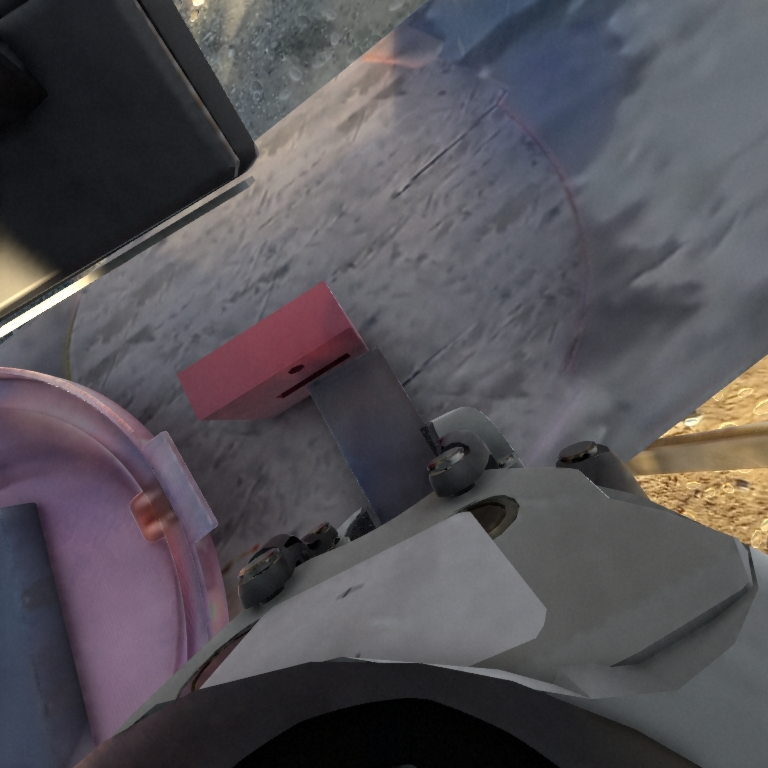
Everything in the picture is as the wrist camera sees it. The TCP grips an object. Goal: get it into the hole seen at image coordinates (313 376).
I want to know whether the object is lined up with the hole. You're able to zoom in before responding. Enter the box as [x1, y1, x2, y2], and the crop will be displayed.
[180, 260, 490, 570]
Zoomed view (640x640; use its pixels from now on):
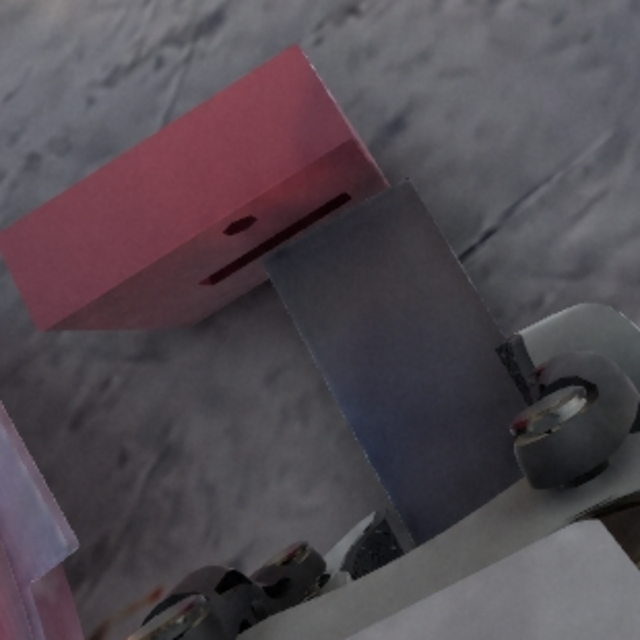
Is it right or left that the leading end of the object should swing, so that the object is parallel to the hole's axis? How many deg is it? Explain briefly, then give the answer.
Leading end at (334, 217)
50 mm back along its center line: (435, 396)
If it were straight, that would be at (439, 394)
The difference has a component of 3.9 px left
At about 4.26 px/mm, that's 3.9 / 4.26 = 0.9 mm
Its rear end leans asin(0.9 / 50) = 1° that way, so its leading end points right
Final answer: left, 1 deg
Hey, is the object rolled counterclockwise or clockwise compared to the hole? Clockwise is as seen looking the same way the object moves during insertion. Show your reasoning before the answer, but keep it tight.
Across its leading end, its midline runs from (263, 259) to (406, 176)
Matched to the hole, that would run from (264, 260) to (406, 175)
So it's rolled about 2° clockwise
Final answer: clockwise
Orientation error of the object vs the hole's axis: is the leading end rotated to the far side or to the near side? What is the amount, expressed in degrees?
near side, 1 deg
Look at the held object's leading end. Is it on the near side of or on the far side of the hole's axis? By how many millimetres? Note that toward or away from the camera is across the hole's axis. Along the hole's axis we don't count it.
near side, 3.1 mm
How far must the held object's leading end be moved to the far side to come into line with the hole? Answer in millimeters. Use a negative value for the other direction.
+3.1
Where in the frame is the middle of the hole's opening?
(276, 240)
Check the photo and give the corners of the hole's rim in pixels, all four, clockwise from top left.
(196, 284), (345, 191), (352, 198), (212, 286)
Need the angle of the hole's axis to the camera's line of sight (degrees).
73 deg
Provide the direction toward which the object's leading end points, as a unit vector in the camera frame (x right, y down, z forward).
[-0.50, -0.85, 0.14]
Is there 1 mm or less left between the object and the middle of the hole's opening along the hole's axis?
no
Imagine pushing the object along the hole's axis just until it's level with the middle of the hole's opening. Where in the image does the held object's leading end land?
(328, 207)
